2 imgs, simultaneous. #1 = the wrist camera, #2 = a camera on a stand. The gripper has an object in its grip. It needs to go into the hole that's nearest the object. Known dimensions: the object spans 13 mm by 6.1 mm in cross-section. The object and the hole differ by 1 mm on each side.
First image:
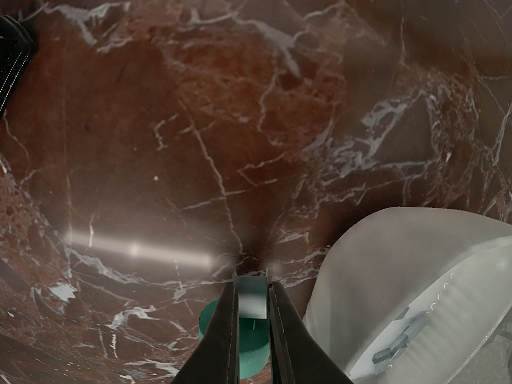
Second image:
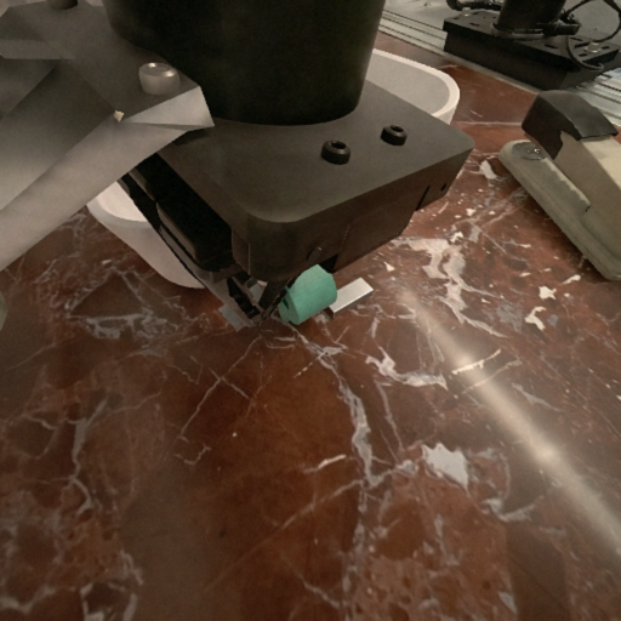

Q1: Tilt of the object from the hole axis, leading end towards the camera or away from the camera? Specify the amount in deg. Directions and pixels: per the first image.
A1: away, 1 deg

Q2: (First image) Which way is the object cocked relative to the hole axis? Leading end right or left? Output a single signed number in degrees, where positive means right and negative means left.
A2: +9

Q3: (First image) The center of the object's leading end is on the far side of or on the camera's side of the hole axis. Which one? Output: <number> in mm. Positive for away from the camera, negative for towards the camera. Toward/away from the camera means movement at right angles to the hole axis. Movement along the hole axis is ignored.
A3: +0.8

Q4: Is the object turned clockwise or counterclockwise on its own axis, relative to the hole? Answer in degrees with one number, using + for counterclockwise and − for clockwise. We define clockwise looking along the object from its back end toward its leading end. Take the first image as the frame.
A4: -2

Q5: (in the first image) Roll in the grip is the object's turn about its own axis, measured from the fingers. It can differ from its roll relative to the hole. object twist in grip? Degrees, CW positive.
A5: +8°

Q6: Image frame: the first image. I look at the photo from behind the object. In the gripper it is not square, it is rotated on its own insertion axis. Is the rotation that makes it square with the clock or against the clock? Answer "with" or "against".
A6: against

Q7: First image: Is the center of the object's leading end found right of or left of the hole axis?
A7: right
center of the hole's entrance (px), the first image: (237,321)
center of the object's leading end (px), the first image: (252,313)
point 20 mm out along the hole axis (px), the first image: (241,289)
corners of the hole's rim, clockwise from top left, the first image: (222,312), (255,317), (254,330), (219,326)
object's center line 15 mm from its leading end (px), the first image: (251,287)
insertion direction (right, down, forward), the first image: [-0.11, 0.93, 0.34]
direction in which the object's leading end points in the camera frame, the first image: [0.04, 0.94, 0.35]
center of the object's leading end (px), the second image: (264,293)
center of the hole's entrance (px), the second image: (280,296)
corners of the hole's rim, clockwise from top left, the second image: (272,281), (288,303), (288,310), (273,289)
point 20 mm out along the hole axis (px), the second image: (246,315)
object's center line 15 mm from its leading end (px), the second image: (241,311)
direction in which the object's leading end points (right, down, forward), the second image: [0.73, -0.60, 0.33]
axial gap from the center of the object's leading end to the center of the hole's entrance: 6.2 mm
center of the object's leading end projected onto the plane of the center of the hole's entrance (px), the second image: (274,288)
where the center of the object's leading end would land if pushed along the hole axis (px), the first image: (251,322)
